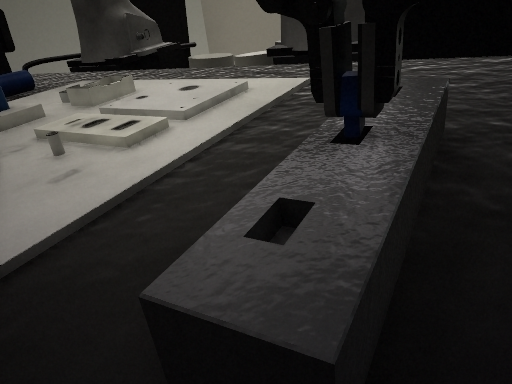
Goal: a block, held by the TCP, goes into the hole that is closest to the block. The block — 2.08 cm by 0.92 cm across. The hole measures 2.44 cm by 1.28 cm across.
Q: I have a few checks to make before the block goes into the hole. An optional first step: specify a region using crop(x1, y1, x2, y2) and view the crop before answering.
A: crop(290, 40, 410, 160)
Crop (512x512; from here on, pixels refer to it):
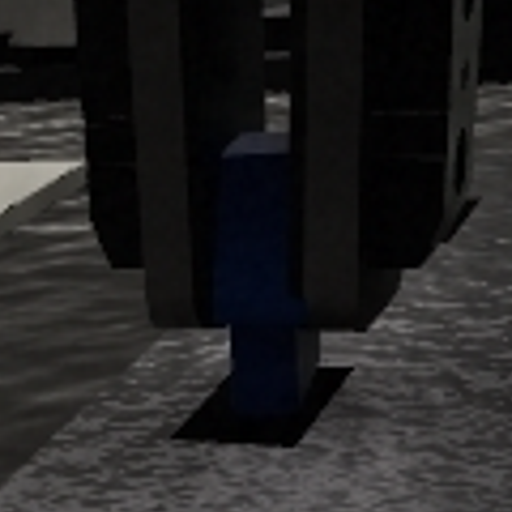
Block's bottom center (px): (278, 385)
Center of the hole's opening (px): (265, 402)
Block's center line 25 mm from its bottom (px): (273, 147)
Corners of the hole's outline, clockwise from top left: (239, 362), (355, 367), (294, 448), (168, 439)
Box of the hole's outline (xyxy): [168, 362, 355, 448]
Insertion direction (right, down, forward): [0.12, 0.88, 0.45]
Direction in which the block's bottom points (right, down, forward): [0.14, 0.88, 0.46]
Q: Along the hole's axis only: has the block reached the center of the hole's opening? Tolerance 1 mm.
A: Yes
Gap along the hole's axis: 0.6 mm
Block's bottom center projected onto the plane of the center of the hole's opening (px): (278, 391)
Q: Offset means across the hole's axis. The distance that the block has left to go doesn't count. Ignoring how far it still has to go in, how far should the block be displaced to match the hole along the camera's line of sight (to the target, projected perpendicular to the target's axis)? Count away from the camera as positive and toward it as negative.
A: -3.4 mm
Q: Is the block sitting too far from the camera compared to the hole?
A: Yes
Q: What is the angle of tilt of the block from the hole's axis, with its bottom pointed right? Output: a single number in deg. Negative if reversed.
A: 1
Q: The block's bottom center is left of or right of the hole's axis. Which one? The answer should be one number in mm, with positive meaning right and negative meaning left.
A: 1.4
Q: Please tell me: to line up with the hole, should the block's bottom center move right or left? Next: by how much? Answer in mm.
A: Left, 1.4 mm
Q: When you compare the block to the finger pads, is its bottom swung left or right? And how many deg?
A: 0°
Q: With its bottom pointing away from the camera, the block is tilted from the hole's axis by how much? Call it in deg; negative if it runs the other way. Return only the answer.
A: 0
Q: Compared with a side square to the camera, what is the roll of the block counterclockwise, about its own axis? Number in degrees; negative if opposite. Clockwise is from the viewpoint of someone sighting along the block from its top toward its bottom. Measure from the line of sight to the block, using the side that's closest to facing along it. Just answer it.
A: -9
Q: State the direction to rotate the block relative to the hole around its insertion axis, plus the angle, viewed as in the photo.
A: clockwise, 7°
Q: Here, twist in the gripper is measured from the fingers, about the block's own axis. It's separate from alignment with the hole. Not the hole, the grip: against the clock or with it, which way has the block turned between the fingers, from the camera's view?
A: against
